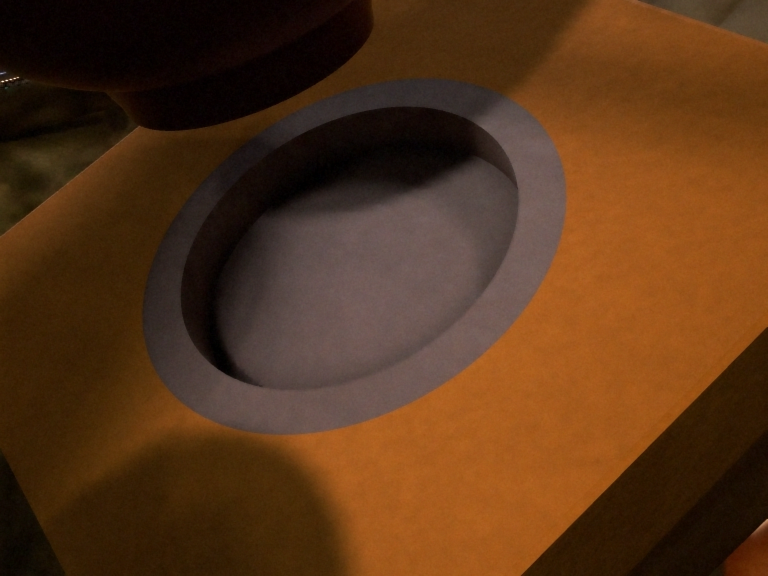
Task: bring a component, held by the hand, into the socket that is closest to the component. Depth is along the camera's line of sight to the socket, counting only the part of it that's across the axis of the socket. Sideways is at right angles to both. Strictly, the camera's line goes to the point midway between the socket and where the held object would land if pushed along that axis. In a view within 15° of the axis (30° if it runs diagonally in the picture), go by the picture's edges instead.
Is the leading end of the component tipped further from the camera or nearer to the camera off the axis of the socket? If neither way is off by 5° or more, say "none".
Nearer

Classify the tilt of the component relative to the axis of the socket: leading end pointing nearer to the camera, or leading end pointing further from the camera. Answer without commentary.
Nearer

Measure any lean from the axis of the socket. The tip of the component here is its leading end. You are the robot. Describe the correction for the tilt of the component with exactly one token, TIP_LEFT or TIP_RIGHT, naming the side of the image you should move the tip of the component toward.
TIP_RIGHT

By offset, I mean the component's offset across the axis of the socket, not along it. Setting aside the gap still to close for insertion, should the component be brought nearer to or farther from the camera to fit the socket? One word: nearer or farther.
nearer

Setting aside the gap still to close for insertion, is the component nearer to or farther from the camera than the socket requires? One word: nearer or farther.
farther

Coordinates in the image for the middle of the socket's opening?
(341, 233)

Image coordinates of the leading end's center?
(249, 59)

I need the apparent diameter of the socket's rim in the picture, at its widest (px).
365 px

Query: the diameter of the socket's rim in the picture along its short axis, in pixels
246 px

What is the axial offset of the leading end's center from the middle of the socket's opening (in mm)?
25 mm

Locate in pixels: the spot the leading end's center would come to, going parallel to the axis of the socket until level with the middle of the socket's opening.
(302, 148)

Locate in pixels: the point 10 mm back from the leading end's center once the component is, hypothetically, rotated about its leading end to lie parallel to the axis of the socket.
(224, 17)

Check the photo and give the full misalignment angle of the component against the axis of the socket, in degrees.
12°
